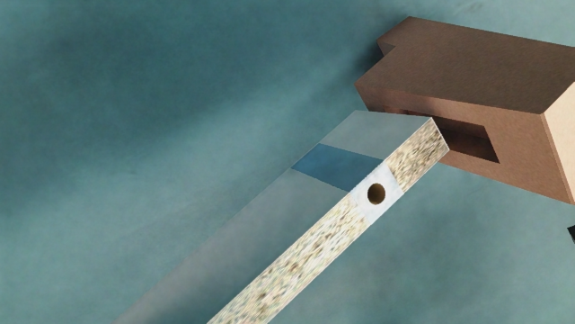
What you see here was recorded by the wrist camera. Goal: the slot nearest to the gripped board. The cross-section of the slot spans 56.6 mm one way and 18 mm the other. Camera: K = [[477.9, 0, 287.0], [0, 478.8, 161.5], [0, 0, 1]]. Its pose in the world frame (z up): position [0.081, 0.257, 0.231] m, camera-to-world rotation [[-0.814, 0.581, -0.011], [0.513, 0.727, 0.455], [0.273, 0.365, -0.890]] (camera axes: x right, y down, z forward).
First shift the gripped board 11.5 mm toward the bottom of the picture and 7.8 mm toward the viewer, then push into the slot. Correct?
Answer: Not yet. Twist the gripped board 7° clockwise, as seen from its rear end. Then make that move, and guide it straight in.
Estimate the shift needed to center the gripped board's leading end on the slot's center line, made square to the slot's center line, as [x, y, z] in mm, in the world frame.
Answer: [-2.9, 4.8, 12.7]
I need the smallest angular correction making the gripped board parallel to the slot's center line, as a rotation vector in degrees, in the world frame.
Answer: [0, 0, 0]
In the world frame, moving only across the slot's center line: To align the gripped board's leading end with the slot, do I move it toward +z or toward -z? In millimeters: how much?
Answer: +z, 12.7 mm
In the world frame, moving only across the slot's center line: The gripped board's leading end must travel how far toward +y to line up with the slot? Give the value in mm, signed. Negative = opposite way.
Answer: 4.8
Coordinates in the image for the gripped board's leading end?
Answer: [397, 127]
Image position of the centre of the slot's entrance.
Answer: [434, 131]
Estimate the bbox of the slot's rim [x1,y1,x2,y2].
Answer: [381, 104, 500, 163]
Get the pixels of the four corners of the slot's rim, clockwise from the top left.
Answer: [381, 104], [484, 125], [500, 163], [398, 135]
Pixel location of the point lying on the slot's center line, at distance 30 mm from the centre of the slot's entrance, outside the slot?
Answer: [383, 180]
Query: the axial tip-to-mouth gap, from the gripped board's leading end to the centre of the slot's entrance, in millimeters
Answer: 6.7 mm
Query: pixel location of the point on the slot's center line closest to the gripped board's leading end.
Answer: [423, 142]
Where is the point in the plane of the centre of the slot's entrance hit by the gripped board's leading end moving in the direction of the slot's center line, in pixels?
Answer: [408, 117]
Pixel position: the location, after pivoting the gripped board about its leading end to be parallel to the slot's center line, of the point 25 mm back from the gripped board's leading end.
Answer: [355, 166]
